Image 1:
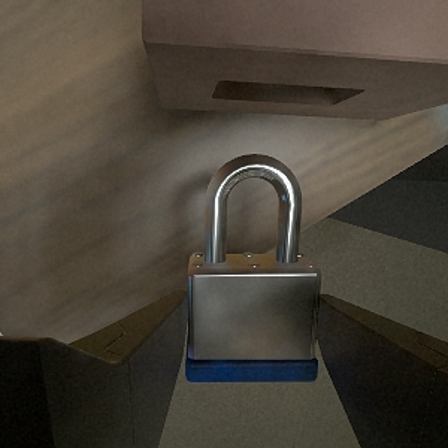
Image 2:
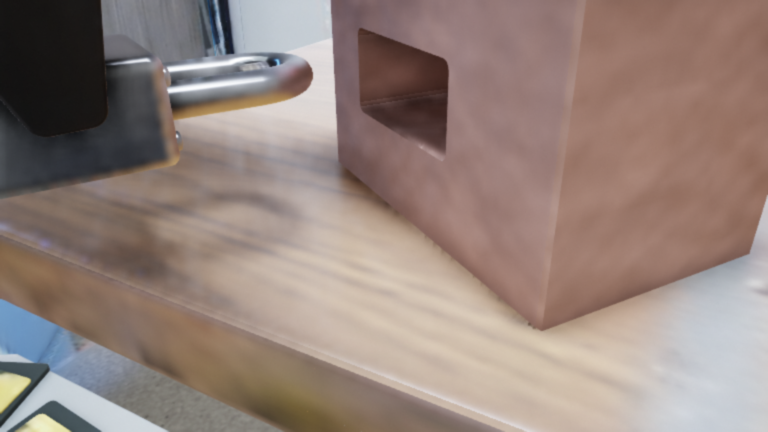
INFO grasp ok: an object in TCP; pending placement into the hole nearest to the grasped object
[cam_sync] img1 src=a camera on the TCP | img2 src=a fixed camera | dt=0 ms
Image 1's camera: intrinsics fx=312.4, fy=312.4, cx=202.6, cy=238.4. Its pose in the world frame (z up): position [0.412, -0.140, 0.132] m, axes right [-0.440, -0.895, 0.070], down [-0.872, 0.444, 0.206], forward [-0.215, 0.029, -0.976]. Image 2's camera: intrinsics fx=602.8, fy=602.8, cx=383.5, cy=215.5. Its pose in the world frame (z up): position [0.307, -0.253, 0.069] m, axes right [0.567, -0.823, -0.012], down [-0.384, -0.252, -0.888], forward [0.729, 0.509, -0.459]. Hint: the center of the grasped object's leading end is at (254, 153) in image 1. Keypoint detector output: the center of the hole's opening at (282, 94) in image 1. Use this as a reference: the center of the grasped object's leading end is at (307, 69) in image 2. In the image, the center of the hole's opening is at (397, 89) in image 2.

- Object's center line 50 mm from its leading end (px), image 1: (249, 309)
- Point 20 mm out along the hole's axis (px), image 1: (276, 162)
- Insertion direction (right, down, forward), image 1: [0.04, -0.98, -0.20]
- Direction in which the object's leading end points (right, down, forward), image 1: [0.00, -0.98, -0.21]
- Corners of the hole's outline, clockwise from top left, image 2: (357, 26), (449, 60), (445, 163), (360, 110)
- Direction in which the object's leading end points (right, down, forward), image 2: [0.87, -0.24, 0.43]
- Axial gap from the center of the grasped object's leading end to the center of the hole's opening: 18.1 mm
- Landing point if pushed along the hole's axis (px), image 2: (380, 59)
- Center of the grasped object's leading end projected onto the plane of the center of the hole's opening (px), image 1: (259, 88)
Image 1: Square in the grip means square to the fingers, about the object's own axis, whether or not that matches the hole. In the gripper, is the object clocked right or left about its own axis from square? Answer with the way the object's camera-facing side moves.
Right
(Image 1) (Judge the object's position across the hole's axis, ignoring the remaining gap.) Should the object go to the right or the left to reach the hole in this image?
The right
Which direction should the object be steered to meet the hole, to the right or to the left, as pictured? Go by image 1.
It should be steered to the right.
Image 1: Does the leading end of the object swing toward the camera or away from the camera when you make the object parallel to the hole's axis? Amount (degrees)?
Away, 1°
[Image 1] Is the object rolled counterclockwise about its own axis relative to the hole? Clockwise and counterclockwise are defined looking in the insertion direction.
Yes
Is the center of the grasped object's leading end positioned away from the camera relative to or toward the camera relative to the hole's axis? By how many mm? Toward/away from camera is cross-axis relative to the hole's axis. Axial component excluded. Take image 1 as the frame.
Toward, 7.0 mm
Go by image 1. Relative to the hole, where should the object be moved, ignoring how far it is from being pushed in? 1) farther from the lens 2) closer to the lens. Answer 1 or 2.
1
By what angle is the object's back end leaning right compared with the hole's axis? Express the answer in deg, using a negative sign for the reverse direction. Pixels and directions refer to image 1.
2
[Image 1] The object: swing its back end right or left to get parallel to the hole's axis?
Left
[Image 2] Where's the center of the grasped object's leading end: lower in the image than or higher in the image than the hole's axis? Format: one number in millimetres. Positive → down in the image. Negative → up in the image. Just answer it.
-7.0
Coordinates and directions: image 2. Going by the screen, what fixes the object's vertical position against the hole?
Bring it lower
